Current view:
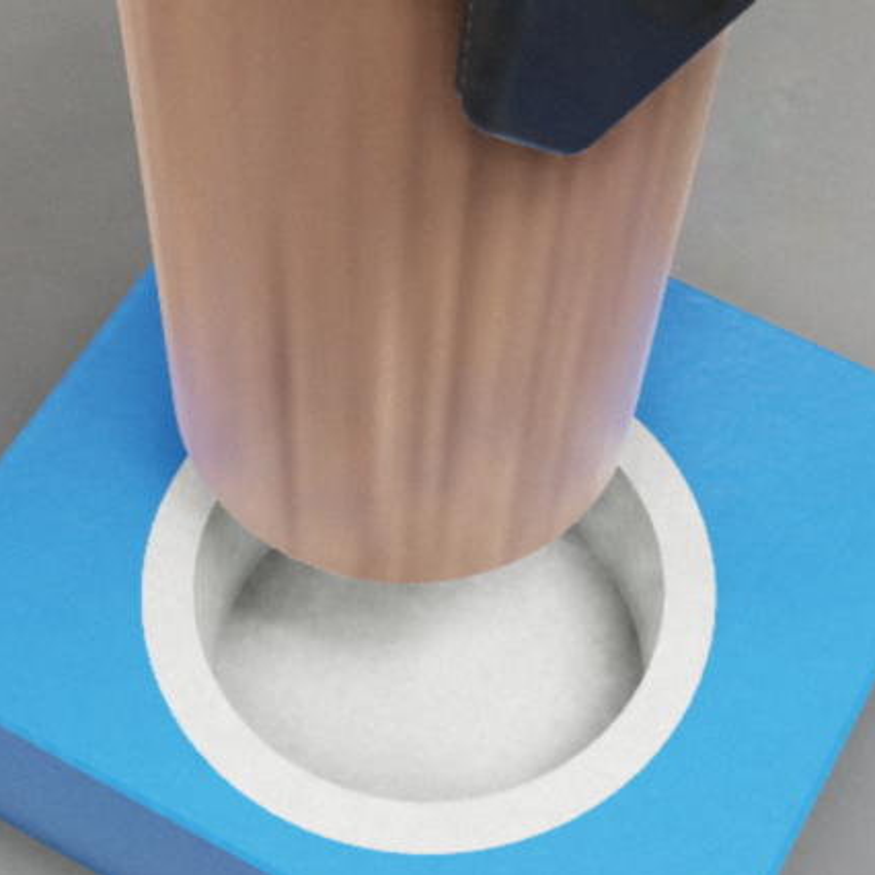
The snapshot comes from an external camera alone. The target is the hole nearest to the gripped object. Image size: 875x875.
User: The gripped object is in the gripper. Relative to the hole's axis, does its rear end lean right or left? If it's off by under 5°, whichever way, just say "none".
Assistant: none
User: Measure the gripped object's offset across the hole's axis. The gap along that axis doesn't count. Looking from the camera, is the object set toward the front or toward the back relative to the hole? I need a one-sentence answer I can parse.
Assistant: It is set toward the back.
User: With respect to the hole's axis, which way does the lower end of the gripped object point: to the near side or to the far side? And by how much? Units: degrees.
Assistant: Near side, 1.1°
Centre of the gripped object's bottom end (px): (405, 382)
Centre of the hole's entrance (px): (429, 579)
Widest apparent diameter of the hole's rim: 471 px
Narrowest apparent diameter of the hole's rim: 420 px
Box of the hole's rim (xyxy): [193, 379, 664, 802]
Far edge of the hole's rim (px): (425, 379)
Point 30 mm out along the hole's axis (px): (428, 416)
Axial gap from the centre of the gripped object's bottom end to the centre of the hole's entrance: 8.0 mm
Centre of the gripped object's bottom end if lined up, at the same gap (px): (429, 541)
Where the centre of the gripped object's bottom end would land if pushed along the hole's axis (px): (406, 425)
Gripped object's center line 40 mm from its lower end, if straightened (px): (397, 105)
